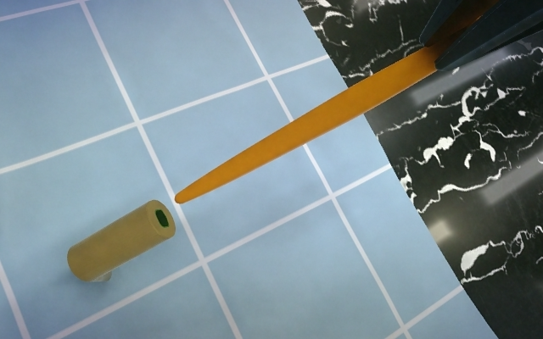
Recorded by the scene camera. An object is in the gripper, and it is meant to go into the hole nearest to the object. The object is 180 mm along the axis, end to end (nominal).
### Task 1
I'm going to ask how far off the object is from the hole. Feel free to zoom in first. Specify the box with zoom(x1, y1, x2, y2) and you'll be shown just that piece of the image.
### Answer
zoom(130, 140, 280, 290)
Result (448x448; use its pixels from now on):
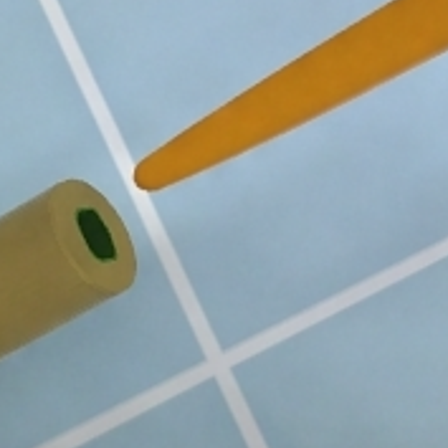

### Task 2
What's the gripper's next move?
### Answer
Move the object 3 mm down in the image and 2 mm away from the camera. Then slide it straight in.

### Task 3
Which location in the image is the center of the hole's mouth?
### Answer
x=96, y=234

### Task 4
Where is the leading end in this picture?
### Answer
x=136, y=183

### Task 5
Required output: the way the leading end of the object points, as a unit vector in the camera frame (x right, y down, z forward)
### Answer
[-0.87, 0.47, 0.16]

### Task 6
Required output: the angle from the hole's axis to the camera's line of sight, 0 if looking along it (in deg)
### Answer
62 deg

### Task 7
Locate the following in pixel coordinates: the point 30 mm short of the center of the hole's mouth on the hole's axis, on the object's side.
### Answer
x=296, y=121

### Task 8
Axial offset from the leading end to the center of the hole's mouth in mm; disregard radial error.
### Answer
9 mm

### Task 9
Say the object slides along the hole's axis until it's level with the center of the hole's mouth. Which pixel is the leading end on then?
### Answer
x=78, y=215
